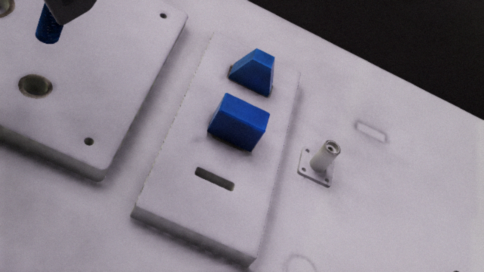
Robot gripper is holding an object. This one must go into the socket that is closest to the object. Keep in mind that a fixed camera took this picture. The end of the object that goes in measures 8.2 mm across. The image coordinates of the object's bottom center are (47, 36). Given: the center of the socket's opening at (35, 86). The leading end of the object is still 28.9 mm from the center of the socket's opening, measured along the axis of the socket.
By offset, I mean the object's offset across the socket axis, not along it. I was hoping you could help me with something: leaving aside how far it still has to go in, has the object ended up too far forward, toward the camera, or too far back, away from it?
forward
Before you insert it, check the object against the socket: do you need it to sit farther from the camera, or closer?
Farther
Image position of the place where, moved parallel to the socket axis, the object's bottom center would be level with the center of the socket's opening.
(36, 89)
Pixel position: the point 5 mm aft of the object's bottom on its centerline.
(50, 26)
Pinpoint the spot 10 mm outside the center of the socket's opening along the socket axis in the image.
(38, 68)
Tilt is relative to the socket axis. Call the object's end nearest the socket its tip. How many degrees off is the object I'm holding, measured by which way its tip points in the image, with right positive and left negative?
-4.9°
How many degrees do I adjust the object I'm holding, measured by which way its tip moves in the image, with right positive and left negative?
4.9°
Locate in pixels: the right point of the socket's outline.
(47, 88)
